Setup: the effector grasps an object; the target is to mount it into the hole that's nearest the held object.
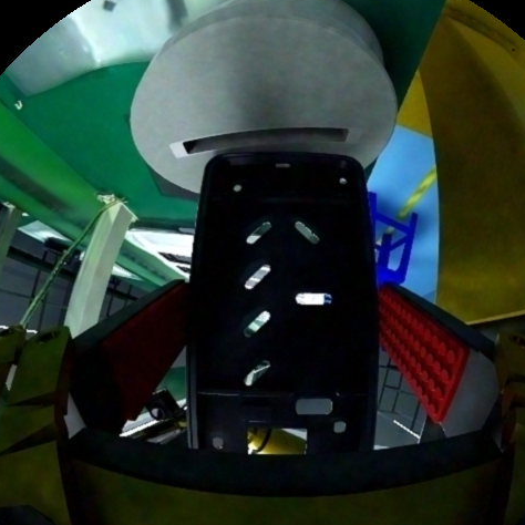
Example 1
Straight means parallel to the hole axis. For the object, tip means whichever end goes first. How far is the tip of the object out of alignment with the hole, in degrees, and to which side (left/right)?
5 degrees, right
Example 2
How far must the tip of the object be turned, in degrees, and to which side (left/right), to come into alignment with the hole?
5 degrees, left
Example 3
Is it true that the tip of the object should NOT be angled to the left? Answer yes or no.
no
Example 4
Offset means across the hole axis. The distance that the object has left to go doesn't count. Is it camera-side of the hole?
No.
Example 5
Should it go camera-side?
Yes.
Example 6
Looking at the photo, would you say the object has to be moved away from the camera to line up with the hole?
No
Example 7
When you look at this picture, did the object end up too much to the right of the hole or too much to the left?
right
